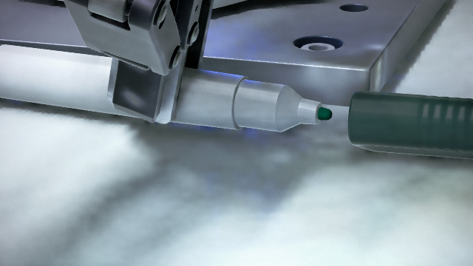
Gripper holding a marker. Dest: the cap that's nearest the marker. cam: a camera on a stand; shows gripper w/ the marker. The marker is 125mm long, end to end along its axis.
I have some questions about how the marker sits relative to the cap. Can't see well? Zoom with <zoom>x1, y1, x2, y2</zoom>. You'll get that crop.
<zoom>220, 40, 390, 210</zoom>
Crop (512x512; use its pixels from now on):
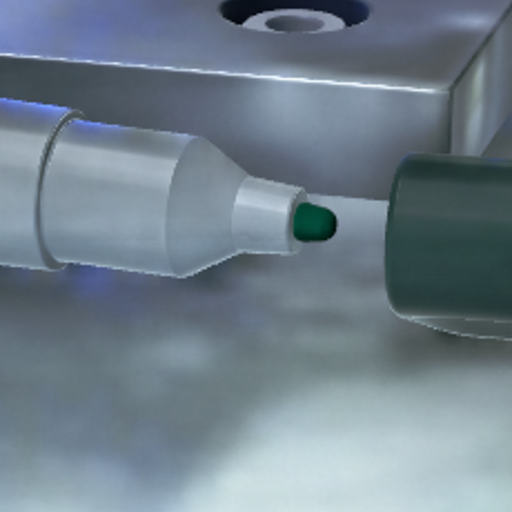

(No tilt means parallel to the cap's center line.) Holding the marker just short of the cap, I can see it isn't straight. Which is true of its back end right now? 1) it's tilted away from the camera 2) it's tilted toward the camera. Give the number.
1

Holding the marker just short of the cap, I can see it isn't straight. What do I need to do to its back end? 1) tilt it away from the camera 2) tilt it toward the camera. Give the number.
2

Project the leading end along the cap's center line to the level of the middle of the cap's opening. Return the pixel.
[402, 231]

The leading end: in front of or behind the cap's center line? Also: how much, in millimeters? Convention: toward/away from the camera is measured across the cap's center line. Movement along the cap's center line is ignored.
0.4 mm behind

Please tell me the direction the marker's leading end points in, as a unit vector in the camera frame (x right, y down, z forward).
[0.92, 0.13, -0.36]

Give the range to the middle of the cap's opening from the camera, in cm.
56.0 cm

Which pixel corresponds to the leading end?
[335, 226]

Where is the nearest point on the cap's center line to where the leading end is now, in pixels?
[334, 228]

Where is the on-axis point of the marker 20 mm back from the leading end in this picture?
[156, 202]

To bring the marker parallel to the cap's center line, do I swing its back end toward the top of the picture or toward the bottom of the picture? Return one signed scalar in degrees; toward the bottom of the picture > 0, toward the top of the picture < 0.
+3

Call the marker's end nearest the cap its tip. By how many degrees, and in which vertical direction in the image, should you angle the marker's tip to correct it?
3° up

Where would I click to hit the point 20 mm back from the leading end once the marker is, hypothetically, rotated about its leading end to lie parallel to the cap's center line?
[149, 212]

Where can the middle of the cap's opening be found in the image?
[401, 233]

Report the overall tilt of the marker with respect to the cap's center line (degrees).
7
